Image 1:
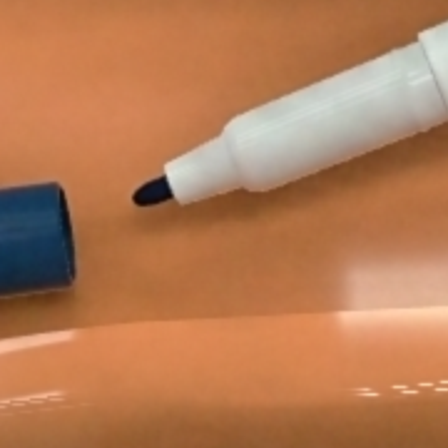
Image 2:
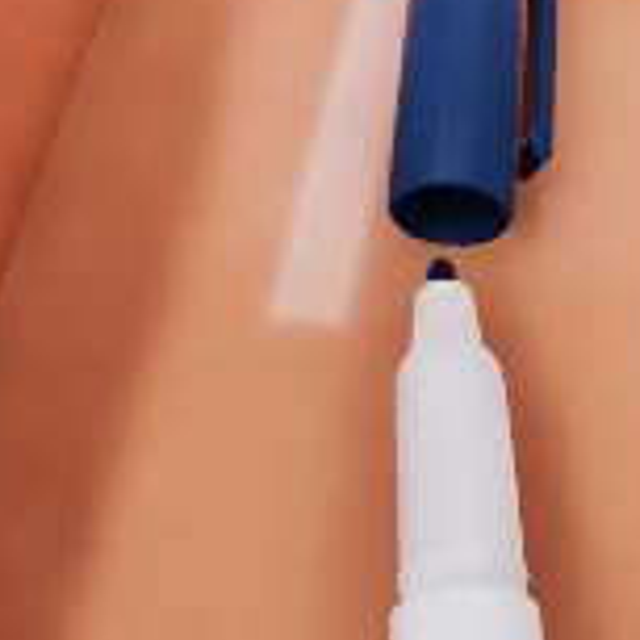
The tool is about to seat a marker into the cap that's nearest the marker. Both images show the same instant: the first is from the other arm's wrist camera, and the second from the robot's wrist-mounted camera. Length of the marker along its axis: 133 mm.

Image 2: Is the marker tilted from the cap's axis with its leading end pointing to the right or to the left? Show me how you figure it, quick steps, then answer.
Leading end at x=440, y=259
30 mm back along its center line: x=462, y=582
If it were straight, that would be at x=406, y=618
The difference has a component of 50.8 px to the right
At about 14.37 px/mm, that's 50.8 / 14.37 = 3.5 mm
Its rear end leans asin(3.5 / 30) = 7° that way, so its leading end points to the left
Answer: left
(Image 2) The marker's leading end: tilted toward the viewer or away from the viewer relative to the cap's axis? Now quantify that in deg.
away, 14°
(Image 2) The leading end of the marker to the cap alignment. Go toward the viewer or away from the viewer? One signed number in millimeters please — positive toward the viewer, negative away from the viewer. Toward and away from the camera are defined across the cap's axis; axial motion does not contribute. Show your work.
Image 2: leading end at x=440, y=259, cap at x=450, y=216
Image 1: leading end at x=132, y=201, cap at x=67, y=234
Let g be the gap along the axis, d the offset away from image 2's camera, and s the offset to the right in image 2
s ≈ -0.5 mm
In image 2 it looks 3.6 mm out along the axis: 0.84 g + 0.54 d = 3.6
In image 1 it looks -2.5 mm across the axis (down is positive): 0.6 d - 0.8 s = -2.5
Solving: g = 7.4 mm, d = -4.8 mm
Answer: -4.8
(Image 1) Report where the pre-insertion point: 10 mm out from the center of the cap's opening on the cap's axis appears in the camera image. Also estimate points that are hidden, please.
x=165, y=221
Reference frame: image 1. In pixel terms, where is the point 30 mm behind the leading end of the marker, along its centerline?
x=411, y=89
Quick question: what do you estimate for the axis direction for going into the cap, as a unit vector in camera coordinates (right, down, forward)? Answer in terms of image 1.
[-0.99, 0.13, -0.05]
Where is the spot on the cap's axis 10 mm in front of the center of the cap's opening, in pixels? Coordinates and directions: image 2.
x=441, y=315
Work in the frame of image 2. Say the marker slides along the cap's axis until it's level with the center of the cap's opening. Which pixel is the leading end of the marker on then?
x=447, y=186
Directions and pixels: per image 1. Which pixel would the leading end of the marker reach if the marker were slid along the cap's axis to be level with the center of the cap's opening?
x=59, y=210
